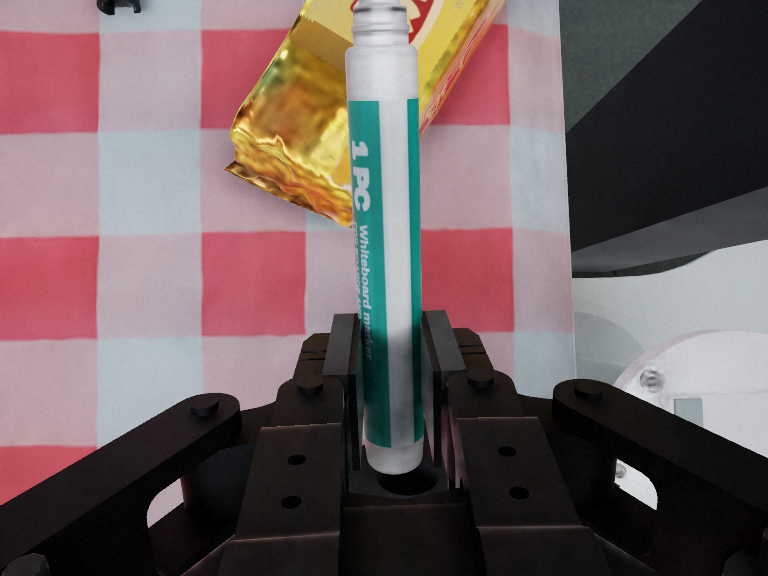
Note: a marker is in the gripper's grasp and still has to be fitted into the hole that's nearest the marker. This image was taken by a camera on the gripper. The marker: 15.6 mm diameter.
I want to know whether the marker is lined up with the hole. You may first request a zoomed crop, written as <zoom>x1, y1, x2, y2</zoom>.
<zoom>220, 260, 520, 560</zoom>
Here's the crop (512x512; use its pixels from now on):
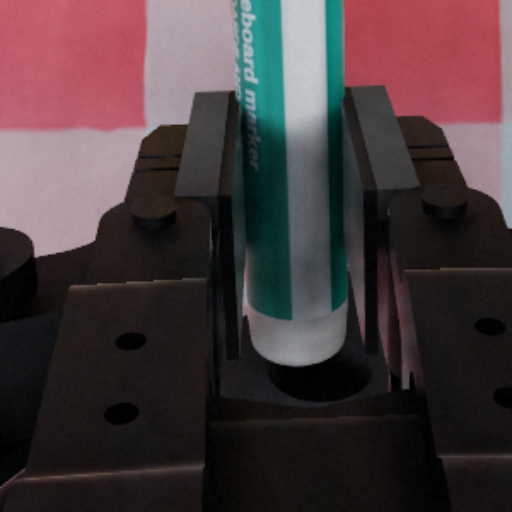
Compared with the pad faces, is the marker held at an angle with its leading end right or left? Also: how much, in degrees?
0 degrees
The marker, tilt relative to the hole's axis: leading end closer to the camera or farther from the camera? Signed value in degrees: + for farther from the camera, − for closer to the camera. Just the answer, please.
-2
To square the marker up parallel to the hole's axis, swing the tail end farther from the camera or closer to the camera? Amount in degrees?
Closer, 2 degrees
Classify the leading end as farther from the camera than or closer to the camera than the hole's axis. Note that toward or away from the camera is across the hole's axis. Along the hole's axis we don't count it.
Farther
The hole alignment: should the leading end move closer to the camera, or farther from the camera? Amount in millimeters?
Closer, 3.2 mm
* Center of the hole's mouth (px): (320, 366)
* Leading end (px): (298, 341)
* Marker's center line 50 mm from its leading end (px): (288, 34)
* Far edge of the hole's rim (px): (319, 334)
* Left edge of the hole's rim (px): (266, 366)
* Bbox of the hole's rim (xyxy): [266, 334, 373, 401]
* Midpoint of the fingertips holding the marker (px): (293, 168)
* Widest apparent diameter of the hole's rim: 107 px
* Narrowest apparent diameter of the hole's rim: 67 px
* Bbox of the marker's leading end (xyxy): [251, 315, 345, 370]
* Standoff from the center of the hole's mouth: 2.2 mm
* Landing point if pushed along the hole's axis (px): (298, 353)
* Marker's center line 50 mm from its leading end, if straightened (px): (292, 37)
